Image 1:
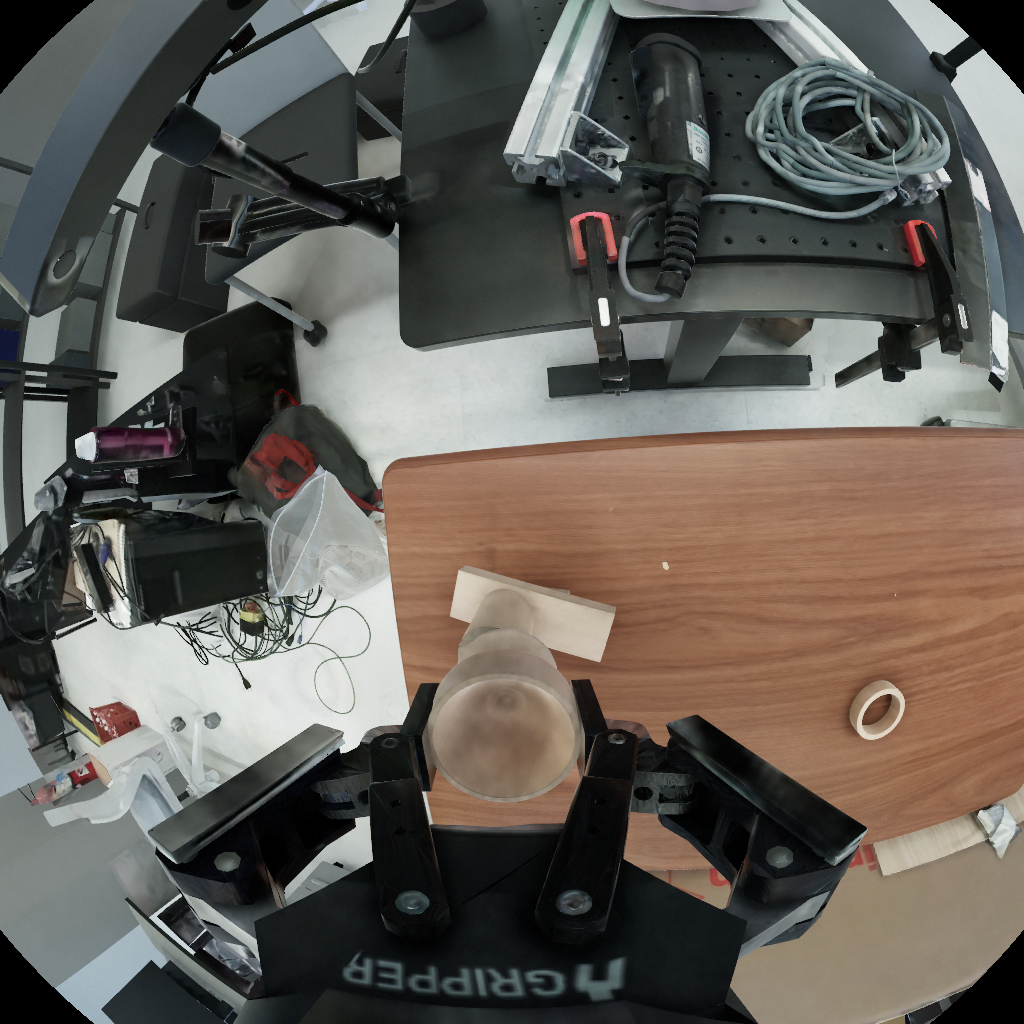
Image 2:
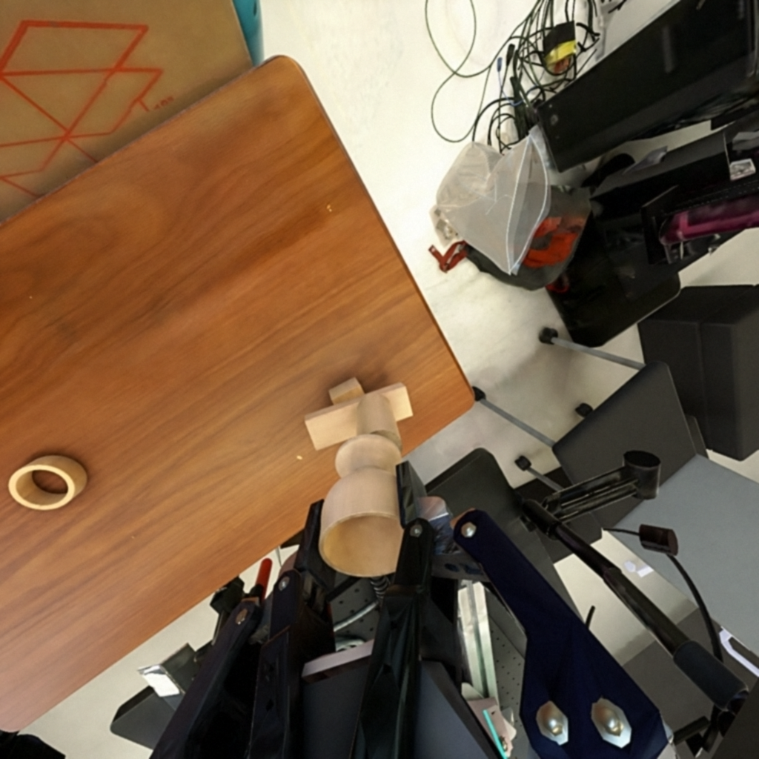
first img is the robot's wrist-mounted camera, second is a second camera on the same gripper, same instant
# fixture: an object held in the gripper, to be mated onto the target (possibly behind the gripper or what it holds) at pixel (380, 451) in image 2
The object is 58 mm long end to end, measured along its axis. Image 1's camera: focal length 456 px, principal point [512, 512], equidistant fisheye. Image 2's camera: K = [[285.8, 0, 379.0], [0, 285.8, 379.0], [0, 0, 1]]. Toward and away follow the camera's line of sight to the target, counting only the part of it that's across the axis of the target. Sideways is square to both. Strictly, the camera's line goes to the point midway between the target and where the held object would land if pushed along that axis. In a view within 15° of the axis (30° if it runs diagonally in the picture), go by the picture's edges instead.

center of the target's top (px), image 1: [491, 660]
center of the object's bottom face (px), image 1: [506, 674]
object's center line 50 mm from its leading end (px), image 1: [503, 731]
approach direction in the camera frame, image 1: [0.26, -0.09, 0.96]
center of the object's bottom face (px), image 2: [368, 459]
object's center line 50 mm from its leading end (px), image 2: [370, 532]
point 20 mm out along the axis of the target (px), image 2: [388, 468]
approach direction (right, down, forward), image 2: [-0.24, -0.27, 0.93]
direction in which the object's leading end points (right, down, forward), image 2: [-0.05, -0.44, 0.89]
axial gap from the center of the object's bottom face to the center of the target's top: 5.6 mm
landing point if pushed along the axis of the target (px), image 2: [366, 454]
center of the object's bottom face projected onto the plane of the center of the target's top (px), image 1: [510, 669]
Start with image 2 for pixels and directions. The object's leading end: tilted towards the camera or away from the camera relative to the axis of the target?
towards
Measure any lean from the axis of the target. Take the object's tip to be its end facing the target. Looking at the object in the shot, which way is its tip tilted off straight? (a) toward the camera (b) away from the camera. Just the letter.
a
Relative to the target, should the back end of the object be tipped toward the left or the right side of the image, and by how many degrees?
Toward the right side, 14 degrees
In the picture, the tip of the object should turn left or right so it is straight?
left
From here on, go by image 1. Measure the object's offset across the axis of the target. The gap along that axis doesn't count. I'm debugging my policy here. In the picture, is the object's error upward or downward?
Downward
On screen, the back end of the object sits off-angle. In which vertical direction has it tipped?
Up
